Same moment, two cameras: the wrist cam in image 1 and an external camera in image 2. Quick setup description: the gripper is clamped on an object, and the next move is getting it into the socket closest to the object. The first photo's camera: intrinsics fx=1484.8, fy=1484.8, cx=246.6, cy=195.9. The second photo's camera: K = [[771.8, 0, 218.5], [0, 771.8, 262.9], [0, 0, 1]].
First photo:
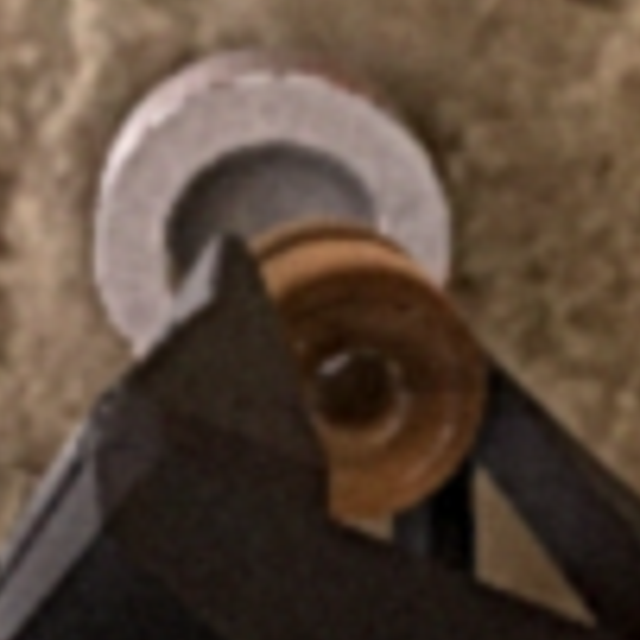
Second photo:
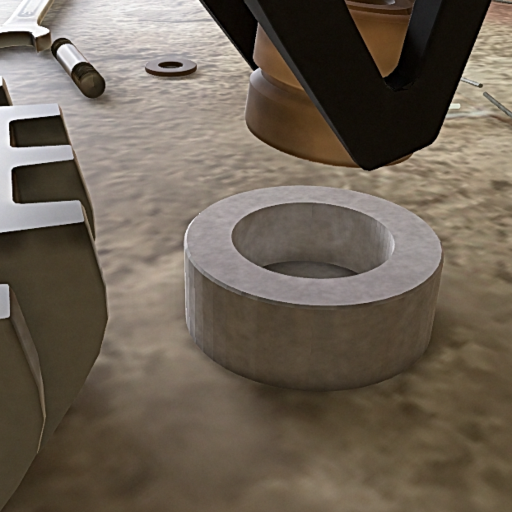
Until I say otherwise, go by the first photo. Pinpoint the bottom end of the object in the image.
(316, 331)
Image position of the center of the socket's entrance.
(274, 250)
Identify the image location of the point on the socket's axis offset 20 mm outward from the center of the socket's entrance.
(283, 298)
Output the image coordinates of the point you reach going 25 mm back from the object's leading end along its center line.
(354, 396)
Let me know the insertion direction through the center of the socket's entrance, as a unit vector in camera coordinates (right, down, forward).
[-0.04, -0.30, 0.95]
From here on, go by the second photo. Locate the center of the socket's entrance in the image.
(312, 237)
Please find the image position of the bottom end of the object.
(328, 135)
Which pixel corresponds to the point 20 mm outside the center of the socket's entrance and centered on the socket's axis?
(318, 149)
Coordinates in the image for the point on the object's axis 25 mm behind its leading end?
(356, 2)
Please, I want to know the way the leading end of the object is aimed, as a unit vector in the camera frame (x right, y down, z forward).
[-0.13, 0.86, 0.50]
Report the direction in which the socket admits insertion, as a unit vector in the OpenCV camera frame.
[0.00, 0.87, 0.50]
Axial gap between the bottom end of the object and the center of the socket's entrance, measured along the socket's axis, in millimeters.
25 mm
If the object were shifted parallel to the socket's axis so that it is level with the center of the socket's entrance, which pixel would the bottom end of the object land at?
(320, 248)
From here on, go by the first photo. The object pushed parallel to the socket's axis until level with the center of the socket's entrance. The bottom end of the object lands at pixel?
(301, 268)
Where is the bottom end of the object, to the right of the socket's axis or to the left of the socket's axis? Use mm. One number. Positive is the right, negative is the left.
4
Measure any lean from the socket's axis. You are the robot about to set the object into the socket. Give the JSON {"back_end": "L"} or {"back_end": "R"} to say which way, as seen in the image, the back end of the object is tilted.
{"back_end": "R"}
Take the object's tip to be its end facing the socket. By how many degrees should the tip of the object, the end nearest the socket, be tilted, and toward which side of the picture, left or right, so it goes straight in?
6° to the right
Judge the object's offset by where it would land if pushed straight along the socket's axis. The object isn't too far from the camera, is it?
Yes, it is.
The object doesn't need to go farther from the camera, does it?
No, it doesn't.
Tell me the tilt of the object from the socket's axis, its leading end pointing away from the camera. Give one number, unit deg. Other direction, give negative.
3
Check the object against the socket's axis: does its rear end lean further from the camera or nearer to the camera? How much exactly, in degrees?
Nearer, 3°
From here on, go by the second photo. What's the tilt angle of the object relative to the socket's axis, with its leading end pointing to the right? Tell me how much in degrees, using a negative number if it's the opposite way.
-7
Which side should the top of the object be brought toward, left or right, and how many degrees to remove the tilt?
Left, 7°
